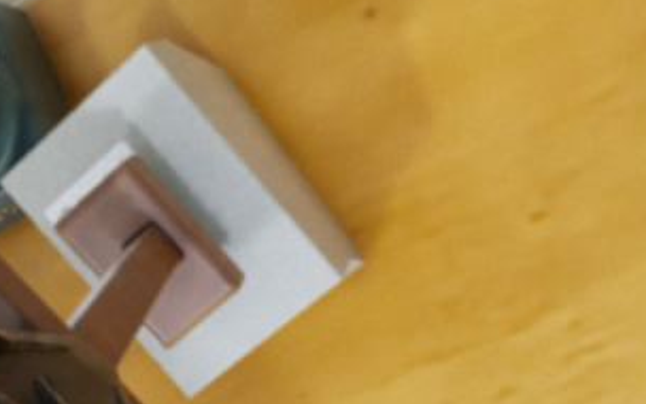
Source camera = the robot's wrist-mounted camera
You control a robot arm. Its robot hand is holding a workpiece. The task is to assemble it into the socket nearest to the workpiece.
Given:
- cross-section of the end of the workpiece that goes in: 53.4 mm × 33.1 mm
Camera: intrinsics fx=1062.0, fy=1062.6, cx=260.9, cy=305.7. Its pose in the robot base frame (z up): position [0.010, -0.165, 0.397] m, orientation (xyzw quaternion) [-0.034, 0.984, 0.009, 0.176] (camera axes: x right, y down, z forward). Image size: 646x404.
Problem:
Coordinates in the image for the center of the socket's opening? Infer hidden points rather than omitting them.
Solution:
x=142, y=246
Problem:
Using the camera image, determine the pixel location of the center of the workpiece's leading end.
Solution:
x=154, y=247
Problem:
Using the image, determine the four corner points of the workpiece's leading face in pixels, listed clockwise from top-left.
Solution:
x=62, y=218, x=134, y=151, x=247, y=276, x=173, y=338
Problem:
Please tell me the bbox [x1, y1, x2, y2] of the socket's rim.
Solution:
[55, 153, 230, 335]
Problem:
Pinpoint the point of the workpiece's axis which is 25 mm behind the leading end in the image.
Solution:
x=138, y=267
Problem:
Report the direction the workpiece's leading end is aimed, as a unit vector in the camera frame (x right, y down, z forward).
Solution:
[0.09, -0.29, 0.95]
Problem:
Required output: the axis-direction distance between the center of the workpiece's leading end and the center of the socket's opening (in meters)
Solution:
0.0258 m
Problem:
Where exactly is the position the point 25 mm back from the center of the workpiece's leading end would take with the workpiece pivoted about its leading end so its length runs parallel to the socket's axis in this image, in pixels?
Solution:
x=132, y=267
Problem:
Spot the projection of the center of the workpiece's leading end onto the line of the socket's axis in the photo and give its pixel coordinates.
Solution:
x=119, y=265
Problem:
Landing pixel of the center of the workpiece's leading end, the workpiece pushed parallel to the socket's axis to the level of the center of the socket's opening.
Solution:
x=175, y=229
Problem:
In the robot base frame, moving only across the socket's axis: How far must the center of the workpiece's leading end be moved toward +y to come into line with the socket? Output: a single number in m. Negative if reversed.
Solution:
0.0064
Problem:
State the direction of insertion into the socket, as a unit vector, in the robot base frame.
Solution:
[0.18, -0.27, -0.95]
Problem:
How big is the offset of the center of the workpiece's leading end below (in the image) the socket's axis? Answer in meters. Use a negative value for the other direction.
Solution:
-0.0064
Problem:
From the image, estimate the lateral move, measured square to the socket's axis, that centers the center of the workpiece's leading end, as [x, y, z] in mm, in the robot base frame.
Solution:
[12.0, 6.4, 0.4]
